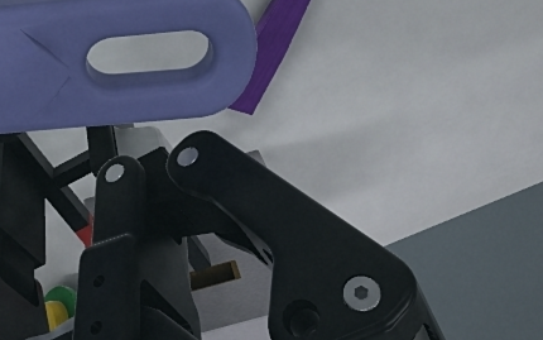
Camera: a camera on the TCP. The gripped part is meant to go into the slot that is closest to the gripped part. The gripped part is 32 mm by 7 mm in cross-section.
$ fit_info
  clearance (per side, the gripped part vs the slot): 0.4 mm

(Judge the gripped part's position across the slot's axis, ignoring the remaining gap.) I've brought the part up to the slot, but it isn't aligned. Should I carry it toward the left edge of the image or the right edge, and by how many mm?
The right edge, 5.9 mm
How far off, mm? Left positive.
5.9 mm
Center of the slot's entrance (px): (189, 282)
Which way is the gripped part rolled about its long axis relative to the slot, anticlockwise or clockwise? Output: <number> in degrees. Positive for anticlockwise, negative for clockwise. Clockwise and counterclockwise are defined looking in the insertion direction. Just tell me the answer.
-1
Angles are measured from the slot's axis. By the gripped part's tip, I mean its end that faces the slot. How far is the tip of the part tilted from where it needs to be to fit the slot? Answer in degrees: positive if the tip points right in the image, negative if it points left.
+14°
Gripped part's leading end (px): (170, 277)
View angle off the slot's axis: 41 degrees
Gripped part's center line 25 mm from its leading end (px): (135, 232)
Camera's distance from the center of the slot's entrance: 22.9 cm
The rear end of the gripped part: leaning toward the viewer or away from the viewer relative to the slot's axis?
Away
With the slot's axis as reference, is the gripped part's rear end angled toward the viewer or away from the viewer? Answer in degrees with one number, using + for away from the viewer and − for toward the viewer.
4
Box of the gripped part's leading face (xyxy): [131, 252, 211, 303]
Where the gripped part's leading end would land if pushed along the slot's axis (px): (174, 288)
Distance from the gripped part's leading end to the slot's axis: 5.9 mm
